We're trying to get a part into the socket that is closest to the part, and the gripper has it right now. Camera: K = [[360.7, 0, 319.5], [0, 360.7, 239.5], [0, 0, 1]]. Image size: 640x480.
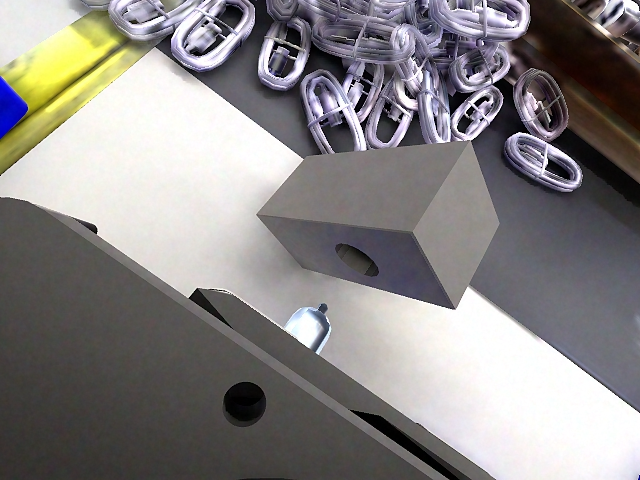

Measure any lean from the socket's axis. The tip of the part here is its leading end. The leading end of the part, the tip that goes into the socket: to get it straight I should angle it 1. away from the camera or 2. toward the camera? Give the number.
2
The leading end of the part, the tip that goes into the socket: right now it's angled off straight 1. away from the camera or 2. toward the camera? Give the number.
1
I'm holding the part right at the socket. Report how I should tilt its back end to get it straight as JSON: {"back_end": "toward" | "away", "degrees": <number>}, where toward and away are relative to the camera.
{"back_end": "away", "degrees": 7.9}
